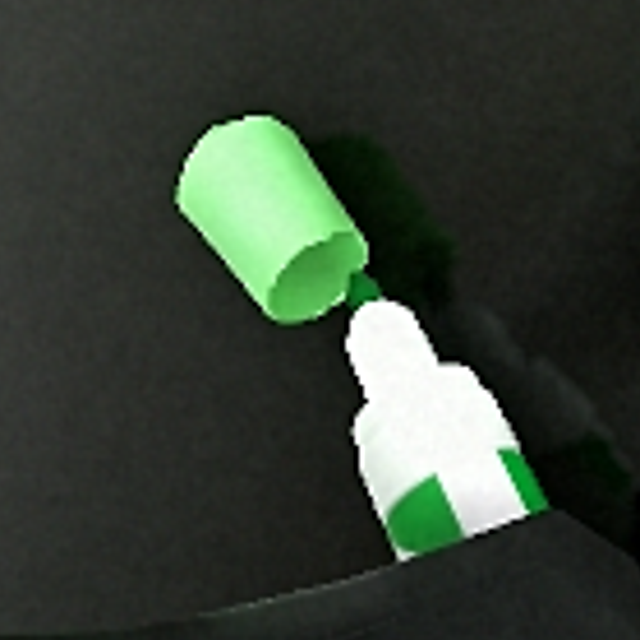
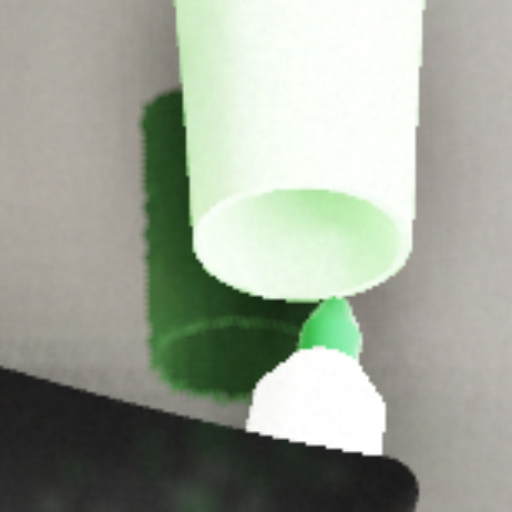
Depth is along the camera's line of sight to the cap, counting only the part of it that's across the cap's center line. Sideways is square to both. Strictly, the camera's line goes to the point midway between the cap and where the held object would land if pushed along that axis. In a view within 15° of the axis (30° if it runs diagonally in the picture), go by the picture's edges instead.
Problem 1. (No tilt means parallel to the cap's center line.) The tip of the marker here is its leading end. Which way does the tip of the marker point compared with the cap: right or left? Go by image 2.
Right
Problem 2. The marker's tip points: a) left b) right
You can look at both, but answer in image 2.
b
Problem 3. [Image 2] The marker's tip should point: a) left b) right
a
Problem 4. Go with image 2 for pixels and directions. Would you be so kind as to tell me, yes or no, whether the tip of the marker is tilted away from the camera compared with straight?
Yes
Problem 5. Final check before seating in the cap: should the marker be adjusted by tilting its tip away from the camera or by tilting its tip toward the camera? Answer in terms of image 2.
It should be adjusted by tilting its tip 7° toward the camera.
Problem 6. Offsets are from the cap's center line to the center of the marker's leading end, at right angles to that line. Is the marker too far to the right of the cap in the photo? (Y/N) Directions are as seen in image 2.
Y
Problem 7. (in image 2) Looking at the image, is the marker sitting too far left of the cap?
No
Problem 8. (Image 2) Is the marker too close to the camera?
No.
